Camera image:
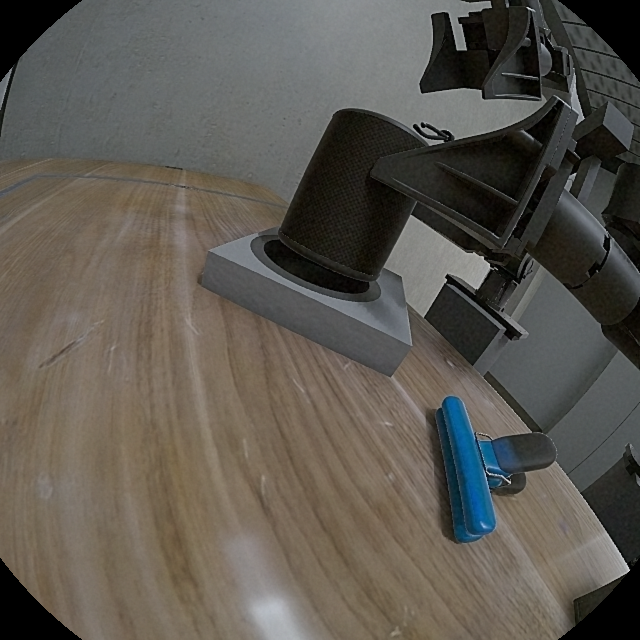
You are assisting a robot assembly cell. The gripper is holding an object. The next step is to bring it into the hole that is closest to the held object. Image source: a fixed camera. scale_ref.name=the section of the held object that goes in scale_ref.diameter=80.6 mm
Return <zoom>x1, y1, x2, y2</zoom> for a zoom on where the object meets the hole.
<zoom>200, 40, 500, 340</zoom>
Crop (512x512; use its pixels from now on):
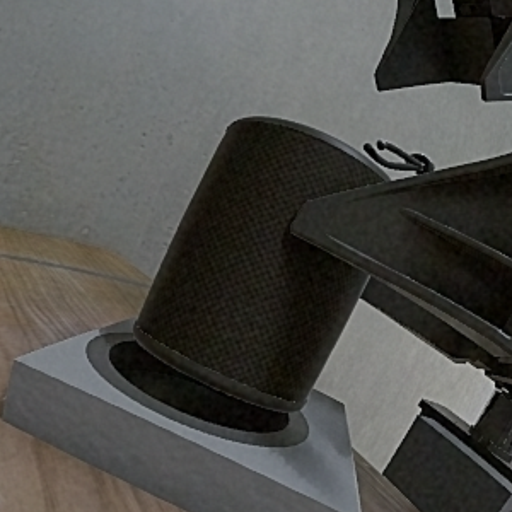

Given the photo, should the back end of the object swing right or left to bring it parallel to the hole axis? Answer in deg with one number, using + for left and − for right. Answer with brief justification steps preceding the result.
Leading end at (216, 370)
50 mm back along its center line: (266, 266)
If it were straight, that would be at (262, 264)
The difference has a component of 4.8 px right
At about 2.45 px/mm, that's 4.8 / 2.45 = 2.0 mm
Its back end leans asin(2.0 / 50) = 2° that way, so its leading end points left
Answer: 2

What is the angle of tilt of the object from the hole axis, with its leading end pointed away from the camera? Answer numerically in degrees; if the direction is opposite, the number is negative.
-6

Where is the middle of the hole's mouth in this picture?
(201, 380)

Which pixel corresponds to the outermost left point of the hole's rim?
(113, 345)

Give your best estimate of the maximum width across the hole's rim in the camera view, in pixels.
193

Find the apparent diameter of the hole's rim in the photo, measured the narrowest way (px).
61

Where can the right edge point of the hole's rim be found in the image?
(289, 418)

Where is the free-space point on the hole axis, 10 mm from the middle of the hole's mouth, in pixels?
(210, 359)

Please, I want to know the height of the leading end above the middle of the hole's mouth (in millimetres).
4.8

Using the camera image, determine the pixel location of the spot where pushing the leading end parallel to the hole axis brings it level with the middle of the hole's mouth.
(212, 380)
